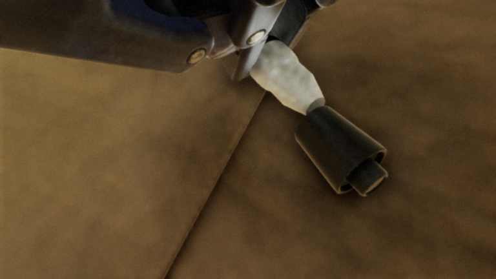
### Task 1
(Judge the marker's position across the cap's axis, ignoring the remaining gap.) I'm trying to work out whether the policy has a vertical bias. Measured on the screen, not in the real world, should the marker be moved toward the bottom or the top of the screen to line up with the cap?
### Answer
Bottom
